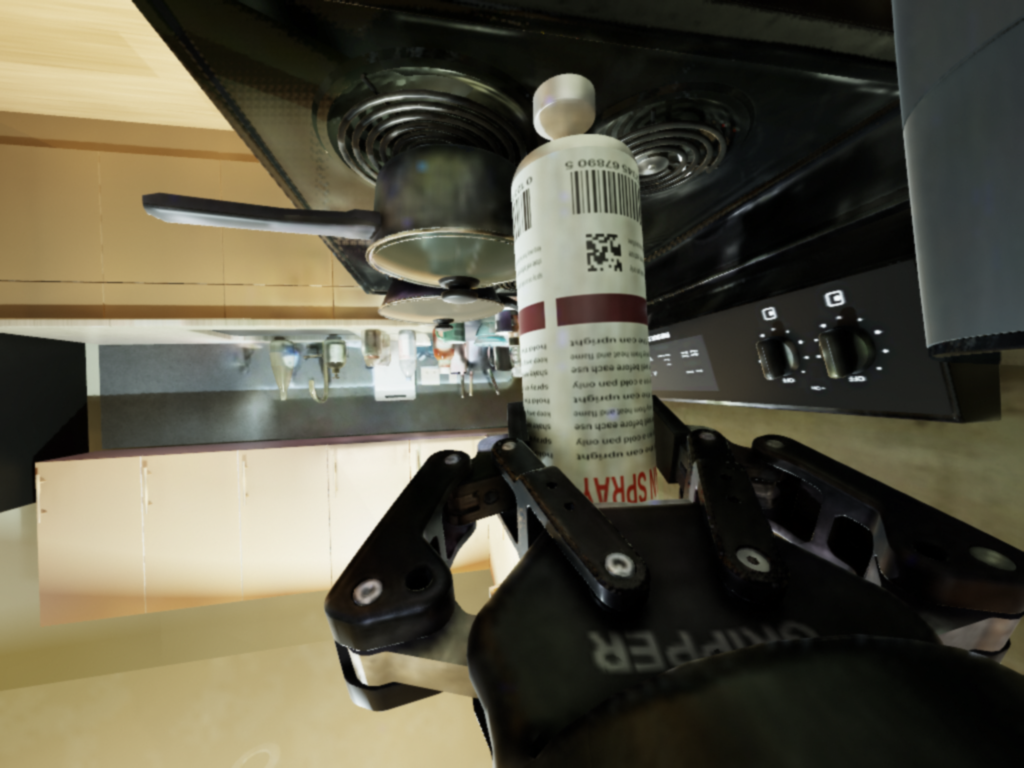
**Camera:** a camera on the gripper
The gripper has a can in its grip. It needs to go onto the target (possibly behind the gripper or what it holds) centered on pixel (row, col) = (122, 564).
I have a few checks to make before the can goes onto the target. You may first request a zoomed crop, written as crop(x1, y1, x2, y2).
crop(350, 10, 770, 430)
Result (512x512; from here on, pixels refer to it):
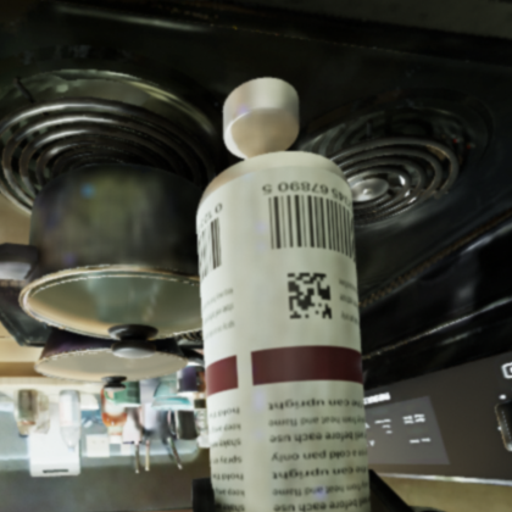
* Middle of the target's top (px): (261, 136)
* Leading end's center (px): (271, 198)
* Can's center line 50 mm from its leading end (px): (279, 340)
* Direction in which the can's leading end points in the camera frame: [-0.06, -1.00, 0.01]
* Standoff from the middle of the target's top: 20.9 mm
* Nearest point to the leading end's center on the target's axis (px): (263, 196)
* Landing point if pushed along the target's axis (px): (268, 139)
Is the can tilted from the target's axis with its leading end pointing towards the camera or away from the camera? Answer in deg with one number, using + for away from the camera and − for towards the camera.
0
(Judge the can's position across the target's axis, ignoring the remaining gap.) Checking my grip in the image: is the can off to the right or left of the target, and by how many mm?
Right, 2.6 mm
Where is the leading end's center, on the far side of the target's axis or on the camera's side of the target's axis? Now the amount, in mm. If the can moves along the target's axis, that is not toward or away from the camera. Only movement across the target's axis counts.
Far side, 1.8 mm
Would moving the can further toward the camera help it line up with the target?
Yes
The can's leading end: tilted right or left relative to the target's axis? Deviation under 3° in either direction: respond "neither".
neither
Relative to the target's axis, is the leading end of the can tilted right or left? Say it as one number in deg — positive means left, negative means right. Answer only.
1
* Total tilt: 1°
